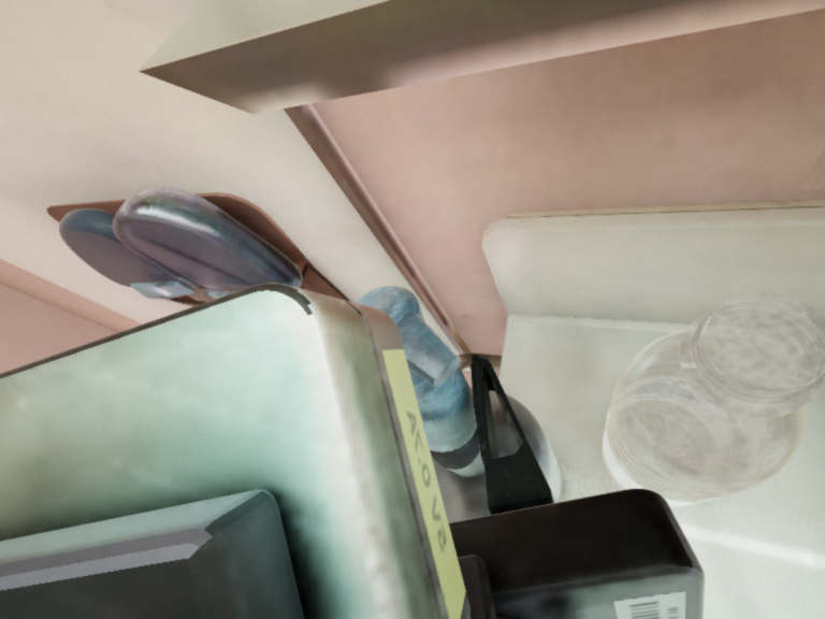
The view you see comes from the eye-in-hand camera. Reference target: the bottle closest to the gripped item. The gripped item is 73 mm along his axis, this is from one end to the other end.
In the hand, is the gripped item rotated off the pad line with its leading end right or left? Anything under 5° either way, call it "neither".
neither

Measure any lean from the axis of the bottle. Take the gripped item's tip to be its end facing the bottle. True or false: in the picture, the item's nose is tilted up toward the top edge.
False

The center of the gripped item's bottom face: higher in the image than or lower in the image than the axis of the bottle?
higher
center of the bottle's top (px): [454, 440]
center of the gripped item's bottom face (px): [445, 418]
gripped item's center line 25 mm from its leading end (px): [426, 387]
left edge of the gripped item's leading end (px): [412, 420]
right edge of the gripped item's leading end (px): [480, 415]
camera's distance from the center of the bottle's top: 19.1 cm
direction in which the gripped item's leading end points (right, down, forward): [0.34, 0.64, 0.69]
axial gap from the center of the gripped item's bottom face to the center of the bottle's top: 12.9 mm
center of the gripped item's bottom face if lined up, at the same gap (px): [445, 435]
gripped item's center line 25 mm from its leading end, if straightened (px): [426, 403]
